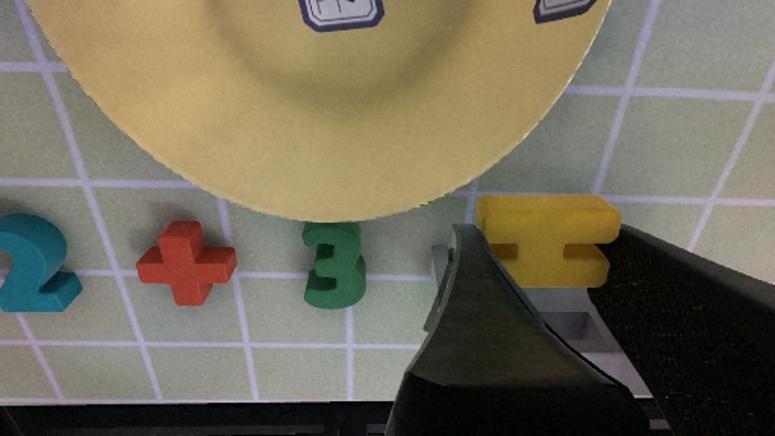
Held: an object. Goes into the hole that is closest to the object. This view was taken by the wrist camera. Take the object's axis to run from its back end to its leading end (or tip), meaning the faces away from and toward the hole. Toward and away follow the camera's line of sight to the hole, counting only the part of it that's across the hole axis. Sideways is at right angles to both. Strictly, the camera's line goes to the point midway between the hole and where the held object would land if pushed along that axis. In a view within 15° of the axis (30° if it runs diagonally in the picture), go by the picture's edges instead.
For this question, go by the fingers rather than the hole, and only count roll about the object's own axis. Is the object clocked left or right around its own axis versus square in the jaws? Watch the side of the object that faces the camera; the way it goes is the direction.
left

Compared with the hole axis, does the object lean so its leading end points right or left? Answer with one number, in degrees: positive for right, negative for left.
1

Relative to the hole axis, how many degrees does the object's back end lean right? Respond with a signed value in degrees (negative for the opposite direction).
-1

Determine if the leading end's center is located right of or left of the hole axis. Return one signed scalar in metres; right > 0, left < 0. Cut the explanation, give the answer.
-0.0035

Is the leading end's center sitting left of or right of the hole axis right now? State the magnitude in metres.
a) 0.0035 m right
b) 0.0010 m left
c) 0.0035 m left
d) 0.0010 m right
c

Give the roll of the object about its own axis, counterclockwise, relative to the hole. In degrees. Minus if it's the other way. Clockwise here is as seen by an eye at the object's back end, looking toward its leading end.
0

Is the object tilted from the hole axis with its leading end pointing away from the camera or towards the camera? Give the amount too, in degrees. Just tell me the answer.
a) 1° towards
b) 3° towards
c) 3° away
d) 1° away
b

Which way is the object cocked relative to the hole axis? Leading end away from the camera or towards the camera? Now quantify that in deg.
towards, 3°

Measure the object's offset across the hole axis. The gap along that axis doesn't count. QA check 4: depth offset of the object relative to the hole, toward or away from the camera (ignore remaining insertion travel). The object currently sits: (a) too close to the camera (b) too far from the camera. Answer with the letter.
a

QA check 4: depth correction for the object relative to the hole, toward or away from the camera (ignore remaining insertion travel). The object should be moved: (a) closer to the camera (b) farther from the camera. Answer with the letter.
b

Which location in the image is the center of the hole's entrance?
(537, 325)

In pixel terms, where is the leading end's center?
(533, 277)

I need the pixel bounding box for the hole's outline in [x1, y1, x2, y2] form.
[475, 311, 605, 340]

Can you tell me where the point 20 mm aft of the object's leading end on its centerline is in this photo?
(545, 211)

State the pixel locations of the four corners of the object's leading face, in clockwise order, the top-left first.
(469, 266), (586, 266), (603, 289), (476, 288)

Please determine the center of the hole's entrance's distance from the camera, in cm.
13.3 cm

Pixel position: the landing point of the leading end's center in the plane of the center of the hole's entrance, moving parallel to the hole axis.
(524, 327)

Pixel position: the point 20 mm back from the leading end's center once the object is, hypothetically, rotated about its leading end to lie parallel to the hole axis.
(545, 213)
